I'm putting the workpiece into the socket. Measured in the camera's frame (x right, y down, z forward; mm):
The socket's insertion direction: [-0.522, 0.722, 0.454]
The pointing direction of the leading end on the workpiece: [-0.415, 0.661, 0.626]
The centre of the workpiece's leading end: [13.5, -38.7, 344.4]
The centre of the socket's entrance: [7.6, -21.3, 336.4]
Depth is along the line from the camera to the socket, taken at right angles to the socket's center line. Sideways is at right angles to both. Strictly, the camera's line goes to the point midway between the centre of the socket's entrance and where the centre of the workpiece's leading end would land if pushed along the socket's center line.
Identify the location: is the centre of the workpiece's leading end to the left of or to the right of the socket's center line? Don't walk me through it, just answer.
left
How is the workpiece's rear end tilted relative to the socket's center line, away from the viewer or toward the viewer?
toward
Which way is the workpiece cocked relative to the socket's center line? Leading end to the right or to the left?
right
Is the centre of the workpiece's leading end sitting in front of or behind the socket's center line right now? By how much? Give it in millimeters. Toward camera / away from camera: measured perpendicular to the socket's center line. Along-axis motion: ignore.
15.2 mm behind
